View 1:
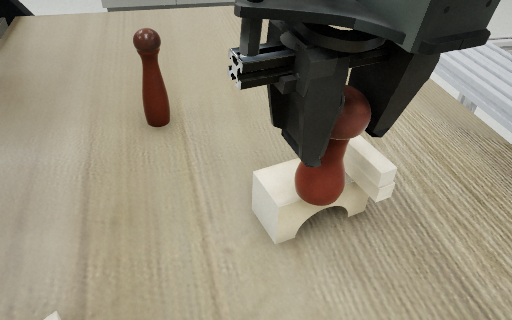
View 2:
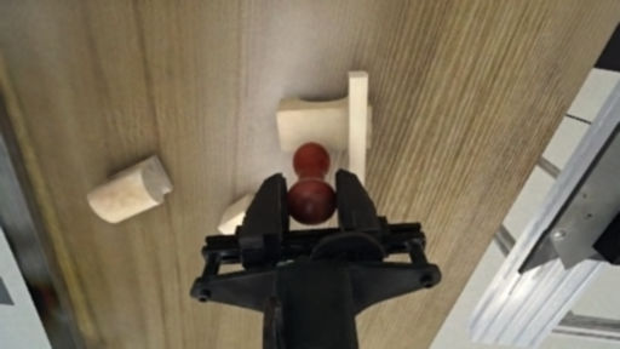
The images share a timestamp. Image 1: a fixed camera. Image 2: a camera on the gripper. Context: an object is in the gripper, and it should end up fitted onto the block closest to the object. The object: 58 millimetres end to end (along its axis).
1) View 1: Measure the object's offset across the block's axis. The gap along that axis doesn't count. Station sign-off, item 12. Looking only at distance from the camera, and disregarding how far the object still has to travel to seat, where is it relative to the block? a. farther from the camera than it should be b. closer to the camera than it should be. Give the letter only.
b
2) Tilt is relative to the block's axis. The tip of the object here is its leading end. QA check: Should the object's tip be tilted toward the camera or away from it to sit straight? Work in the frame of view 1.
The tip should be tilted 3° toward the camera.
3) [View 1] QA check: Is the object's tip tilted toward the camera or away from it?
The tip is tilted 3° away from the camera.
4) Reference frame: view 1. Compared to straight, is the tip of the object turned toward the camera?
No
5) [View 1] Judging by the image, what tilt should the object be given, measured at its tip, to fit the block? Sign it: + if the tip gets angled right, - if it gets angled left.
3°
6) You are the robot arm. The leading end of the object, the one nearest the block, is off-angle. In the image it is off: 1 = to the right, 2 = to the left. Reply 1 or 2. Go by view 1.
2
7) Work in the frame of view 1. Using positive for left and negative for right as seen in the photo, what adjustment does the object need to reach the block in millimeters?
+9 mm
